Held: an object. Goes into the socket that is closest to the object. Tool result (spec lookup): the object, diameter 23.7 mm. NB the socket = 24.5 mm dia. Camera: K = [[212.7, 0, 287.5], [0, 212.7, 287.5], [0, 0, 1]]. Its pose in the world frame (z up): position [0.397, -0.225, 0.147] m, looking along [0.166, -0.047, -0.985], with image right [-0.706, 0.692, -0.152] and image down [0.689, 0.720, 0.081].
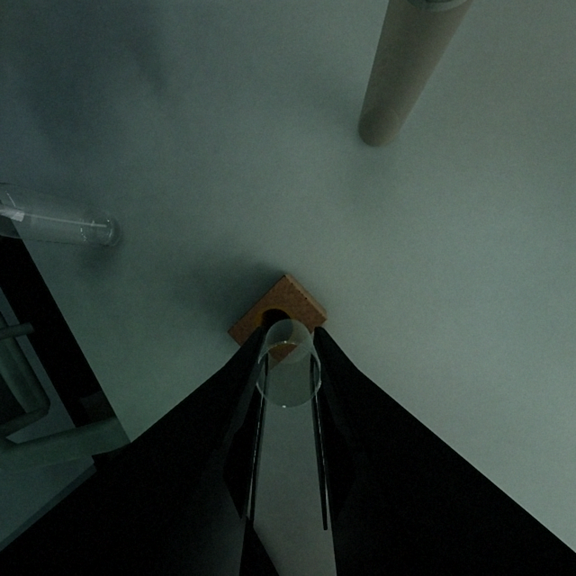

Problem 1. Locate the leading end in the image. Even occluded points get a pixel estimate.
(288, 341)

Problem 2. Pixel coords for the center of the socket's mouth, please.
(274, 327)

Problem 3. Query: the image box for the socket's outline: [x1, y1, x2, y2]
[256, 308, 293, 345]

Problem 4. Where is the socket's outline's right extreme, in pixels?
(293, 328)

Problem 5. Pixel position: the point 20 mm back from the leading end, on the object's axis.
(288, 354)

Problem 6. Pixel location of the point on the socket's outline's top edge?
(274, 308)

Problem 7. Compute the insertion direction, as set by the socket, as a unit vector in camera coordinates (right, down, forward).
[0.15, -0.08, 0.98]

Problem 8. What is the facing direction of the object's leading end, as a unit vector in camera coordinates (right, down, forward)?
[0.00, -0.03, 1.00]

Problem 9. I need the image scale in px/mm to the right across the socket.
1.5

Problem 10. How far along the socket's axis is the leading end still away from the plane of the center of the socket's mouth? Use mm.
26.8 mm

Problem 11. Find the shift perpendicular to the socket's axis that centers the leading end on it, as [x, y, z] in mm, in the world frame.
[9.5, -9.1, 0.0]

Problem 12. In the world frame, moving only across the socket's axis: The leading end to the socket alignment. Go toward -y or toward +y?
-y

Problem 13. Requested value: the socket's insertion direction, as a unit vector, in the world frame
[0.00, 0.00, -1.00]

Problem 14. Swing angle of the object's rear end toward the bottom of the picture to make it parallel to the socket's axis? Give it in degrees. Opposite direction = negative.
3.1

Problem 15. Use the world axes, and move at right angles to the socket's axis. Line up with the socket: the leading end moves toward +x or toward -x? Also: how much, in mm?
9.5 mm +x

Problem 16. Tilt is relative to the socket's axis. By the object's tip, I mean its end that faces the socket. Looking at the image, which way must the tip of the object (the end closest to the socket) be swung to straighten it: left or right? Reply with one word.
right

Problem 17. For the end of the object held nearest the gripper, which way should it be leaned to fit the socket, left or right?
left

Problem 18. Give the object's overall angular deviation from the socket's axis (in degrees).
9.1
